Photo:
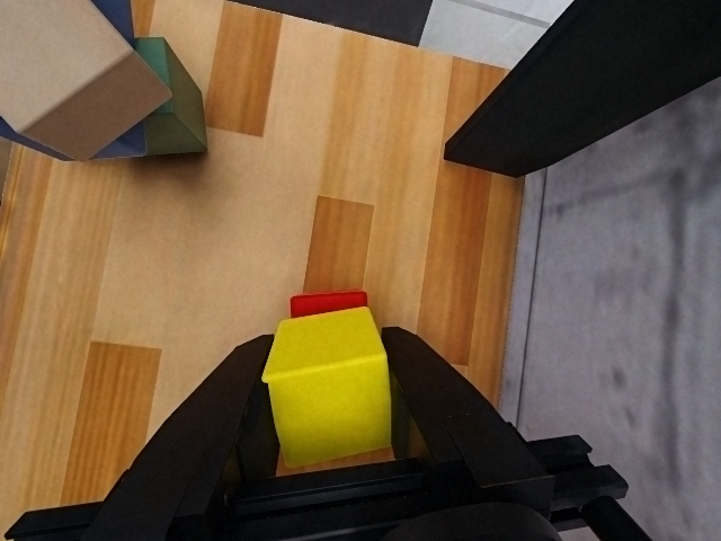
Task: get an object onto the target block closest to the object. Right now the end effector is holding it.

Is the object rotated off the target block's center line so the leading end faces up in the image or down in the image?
up

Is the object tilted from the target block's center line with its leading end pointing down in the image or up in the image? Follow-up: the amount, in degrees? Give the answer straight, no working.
up, 18°

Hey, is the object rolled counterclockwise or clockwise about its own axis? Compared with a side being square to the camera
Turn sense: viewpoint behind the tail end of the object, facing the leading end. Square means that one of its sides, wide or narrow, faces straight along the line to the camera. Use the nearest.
counterclockwise

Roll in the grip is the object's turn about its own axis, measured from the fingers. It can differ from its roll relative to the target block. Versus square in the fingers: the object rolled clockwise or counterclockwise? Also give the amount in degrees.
counterclockwise, 6°

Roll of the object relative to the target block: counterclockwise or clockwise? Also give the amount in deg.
counterclockwise, 5°

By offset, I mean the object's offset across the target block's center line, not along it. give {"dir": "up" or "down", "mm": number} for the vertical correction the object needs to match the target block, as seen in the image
{"dir": "up", "mm": 4.4}

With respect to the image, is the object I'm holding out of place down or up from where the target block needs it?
down

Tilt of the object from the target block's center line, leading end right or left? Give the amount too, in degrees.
left, 2°

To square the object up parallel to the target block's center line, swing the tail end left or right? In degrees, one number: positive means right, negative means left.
-2

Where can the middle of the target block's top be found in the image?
(331, 332)

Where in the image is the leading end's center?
(331, 349)

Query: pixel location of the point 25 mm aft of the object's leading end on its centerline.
(334, 402)

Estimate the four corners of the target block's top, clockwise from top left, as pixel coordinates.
(289, 296), (367, 291), (372, 366), (294, 374)

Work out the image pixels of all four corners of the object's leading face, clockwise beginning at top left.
(279, 319), (368, 304), (376, 375), (296, 391)

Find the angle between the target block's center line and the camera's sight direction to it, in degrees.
11°

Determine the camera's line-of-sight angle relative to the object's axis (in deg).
33°

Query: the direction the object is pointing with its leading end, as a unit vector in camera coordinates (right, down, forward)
[-0.13, -0.28, 0.95]

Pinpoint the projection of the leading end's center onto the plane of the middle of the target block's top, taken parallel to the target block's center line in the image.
(331, 343)

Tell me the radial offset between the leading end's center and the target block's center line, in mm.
4.4 mm
